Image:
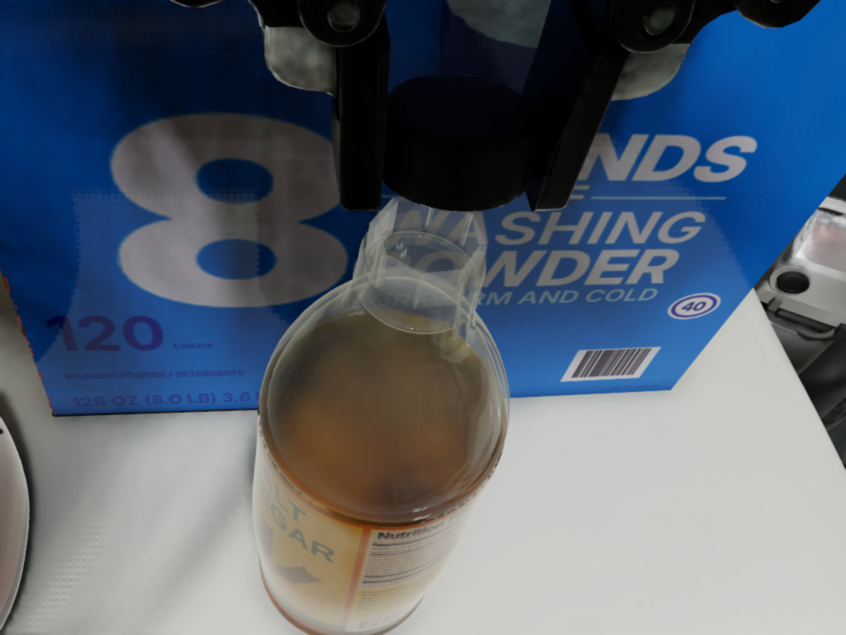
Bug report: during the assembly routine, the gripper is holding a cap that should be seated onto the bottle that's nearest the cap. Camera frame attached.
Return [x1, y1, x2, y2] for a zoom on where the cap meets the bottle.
[300, 70, 580, 350]
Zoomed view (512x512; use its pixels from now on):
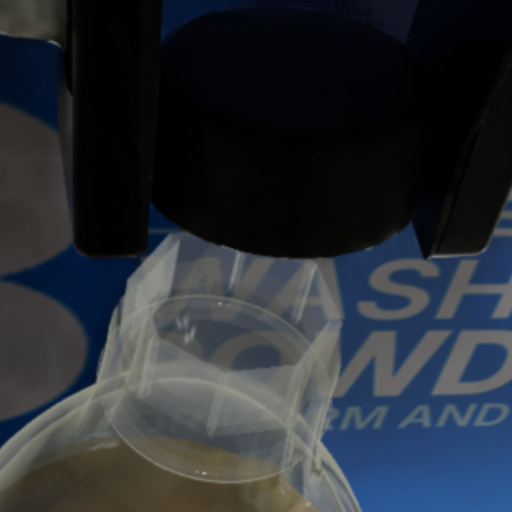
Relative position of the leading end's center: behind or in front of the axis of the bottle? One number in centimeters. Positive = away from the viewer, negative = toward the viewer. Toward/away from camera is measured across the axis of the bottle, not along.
0.35
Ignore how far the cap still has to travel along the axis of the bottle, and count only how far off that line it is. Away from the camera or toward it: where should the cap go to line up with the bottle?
Toward it
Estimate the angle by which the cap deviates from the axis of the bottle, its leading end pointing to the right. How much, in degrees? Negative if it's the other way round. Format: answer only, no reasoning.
7
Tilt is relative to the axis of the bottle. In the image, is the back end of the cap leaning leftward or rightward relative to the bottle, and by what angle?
Leftward, 7°
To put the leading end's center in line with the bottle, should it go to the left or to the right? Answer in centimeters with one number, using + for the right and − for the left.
-0.14
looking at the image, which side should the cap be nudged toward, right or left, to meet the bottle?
left
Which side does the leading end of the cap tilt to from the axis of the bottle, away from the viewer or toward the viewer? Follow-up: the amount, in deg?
toward, 9 degrees
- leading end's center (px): (279, 179)
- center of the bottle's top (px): (235, 300)
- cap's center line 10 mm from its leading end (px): (290, 93)
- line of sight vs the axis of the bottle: 45 degrees
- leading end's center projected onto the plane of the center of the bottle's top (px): (252, 282)
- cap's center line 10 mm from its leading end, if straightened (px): (300, 104)
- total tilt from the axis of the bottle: 11 degrees
